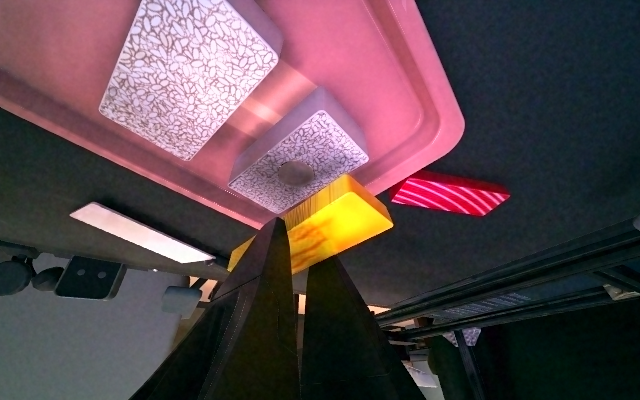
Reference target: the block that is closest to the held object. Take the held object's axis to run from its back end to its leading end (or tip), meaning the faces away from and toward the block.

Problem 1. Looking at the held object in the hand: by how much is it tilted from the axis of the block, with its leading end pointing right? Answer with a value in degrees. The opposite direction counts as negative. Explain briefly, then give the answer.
Leading end at [300, 231]
10 mm back along its center line: [298, 250]
If it were straight, that would be at [299, 251]
The difference has a component of 0.3 px left
At about 2.35 px/mm, that's 0.3 / 2.35 = 0.1 mm
Its back end leans asin(0.1 / 10) = 1° that way, so its leading end points right
=> 1
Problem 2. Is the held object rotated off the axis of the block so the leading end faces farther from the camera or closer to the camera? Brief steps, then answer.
Leading end at [300, 231]
10 mm back along its center line: [298, 250]
If it were straight, that would be at [299, 251]
The difference has a component of 0.9 px closer to the camera
At about 1.06 px/mm, that's 0.9 / 1.06 = 0.8 mm
Its back end leans asin(0.8 / 10) = 5° that way, so its leading end points farther from the camera
=> farther
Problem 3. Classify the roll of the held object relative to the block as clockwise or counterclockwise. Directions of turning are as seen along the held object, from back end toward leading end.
counterclockwise
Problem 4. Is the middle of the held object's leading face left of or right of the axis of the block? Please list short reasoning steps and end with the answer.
Leading end at [300, 231], block at [294, 174]
Gap along the axis ≈ 29.7 mm
Pushed straight on, it lands at [302, 182]
Its miss has a component of 9.0 px right
Scale that way ≈ 1.93 px/mm
Offset = 9.0 / 1.93 = 4.7 mm
=> right
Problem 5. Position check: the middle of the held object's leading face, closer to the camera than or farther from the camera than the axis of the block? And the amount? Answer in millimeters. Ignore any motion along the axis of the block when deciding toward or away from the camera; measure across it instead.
farther, 5.6 mm
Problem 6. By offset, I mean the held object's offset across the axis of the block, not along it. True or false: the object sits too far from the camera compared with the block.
True
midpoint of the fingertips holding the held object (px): [303, 237]
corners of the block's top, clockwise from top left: [224, 186], [322, 107], [373, 161], [277, 216]
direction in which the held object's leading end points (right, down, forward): [0.00, -0.73, 0.68]
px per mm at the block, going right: 2.0
